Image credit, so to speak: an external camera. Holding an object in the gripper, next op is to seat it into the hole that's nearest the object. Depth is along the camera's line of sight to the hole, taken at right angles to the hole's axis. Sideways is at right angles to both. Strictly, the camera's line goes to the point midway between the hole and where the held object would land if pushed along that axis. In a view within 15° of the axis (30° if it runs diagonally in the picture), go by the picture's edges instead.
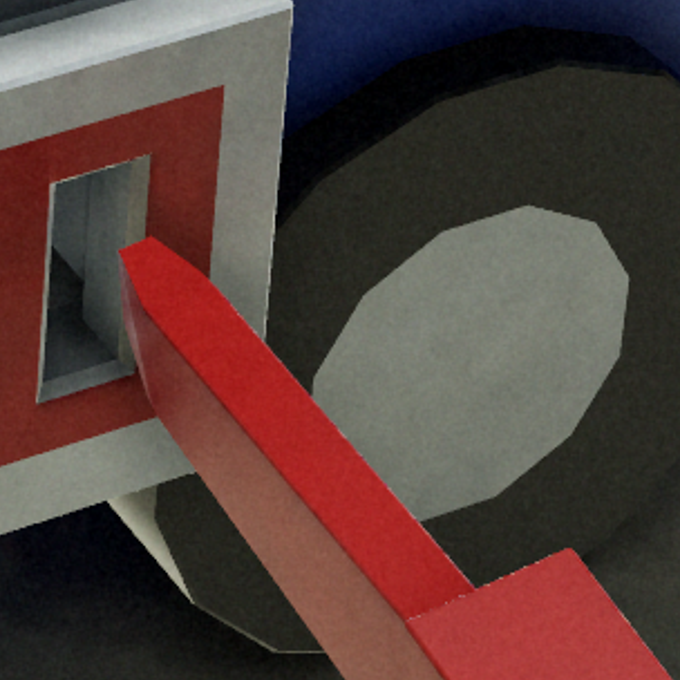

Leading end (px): (136, 279)
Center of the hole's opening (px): (93, 279)
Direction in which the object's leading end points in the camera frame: [-0.48, -0.56, 0.67]
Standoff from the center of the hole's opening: 0.0038 m
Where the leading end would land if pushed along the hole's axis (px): (100, 238)
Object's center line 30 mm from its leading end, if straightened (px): (439, 635)
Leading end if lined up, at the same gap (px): (128, 320)
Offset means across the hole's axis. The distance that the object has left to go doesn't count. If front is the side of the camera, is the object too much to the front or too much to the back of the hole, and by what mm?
Too much to the front, 2.0 mm.
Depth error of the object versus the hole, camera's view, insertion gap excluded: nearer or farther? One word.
nearer
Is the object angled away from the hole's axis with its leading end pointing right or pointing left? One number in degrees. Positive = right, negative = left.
3.4
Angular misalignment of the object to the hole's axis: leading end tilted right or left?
Right
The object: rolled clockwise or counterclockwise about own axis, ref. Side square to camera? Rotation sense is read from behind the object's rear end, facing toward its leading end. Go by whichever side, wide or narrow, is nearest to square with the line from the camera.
Clockwise
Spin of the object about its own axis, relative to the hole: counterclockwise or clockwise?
Counterclockwise
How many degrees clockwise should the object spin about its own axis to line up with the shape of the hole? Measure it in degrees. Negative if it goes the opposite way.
10.9
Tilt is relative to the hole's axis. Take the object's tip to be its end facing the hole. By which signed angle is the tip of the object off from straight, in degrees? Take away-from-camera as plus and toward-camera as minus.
-2.8°
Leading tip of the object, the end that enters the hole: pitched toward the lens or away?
Toward the lens
